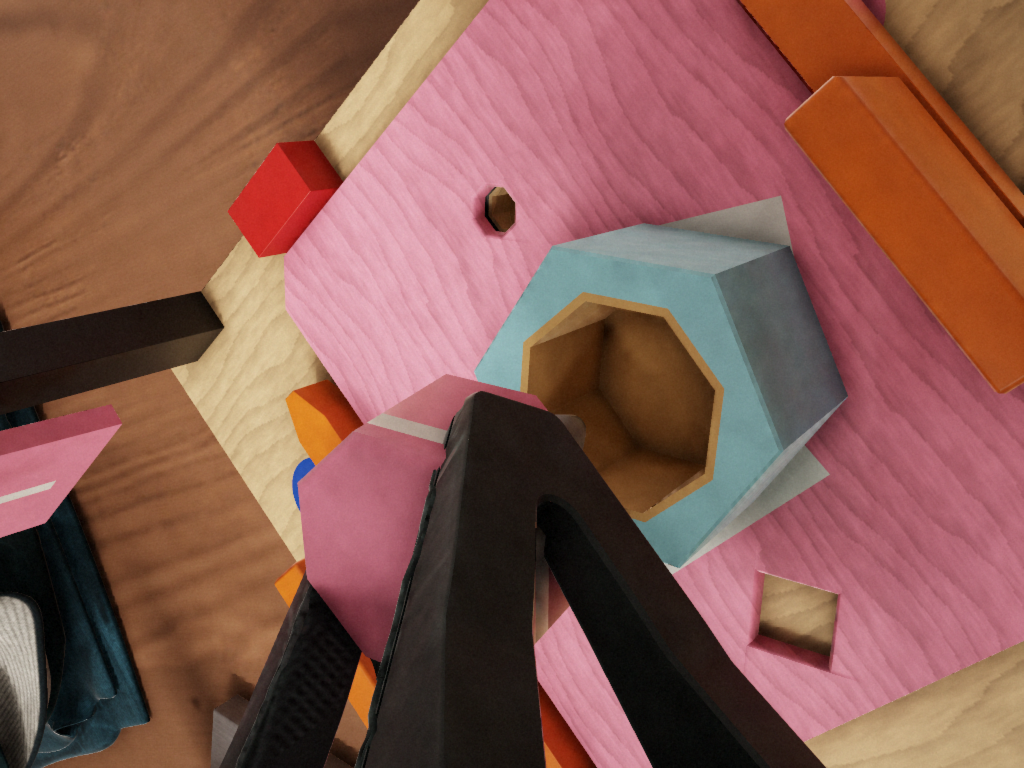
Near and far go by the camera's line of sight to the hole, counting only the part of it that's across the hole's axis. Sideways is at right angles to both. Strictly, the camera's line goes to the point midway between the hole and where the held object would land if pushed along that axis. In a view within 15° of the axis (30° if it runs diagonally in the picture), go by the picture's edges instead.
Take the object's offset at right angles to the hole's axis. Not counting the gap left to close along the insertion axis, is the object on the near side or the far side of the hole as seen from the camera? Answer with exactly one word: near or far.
near
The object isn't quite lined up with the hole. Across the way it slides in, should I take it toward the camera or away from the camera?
away
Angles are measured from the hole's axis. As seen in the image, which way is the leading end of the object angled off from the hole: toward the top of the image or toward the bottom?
top
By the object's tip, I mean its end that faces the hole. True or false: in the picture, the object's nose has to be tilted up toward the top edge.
False
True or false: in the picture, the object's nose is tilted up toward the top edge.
True
